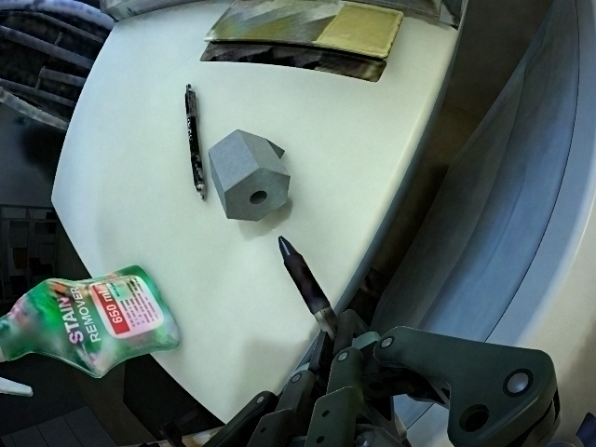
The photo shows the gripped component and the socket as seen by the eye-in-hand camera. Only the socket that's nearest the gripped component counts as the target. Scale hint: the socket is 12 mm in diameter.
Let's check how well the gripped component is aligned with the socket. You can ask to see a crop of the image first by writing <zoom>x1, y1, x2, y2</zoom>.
<zoom>210, 180, 340, 310</zoom>
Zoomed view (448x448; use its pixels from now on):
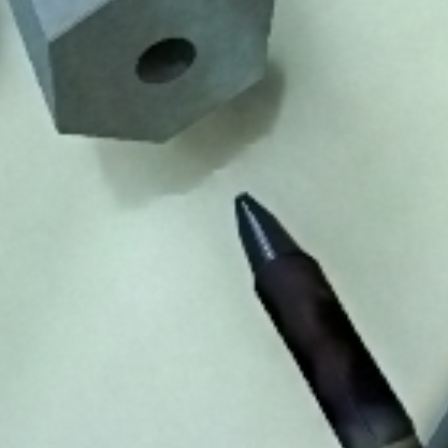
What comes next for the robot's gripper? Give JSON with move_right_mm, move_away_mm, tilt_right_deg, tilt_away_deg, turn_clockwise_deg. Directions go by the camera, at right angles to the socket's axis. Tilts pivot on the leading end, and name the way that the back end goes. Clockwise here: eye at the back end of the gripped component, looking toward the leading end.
{"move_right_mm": -0.5, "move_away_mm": -2.2, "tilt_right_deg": -1, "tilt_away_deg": -4, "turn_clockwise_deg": 0}
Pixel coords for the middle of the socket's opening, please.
[165, 61]
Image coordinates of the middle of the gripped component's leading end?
[240, 197]
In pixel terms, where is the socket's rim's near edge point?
[156, 42]
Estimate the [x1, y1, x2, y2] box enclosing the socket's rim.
[135, 37, 195, 84]
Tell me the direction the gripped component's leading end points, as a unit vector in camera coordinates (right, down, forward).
[-0.46, -0.76, 0.45]
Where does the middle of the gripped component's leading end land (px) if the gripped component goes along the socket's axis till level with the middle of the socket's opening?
[171, 66]
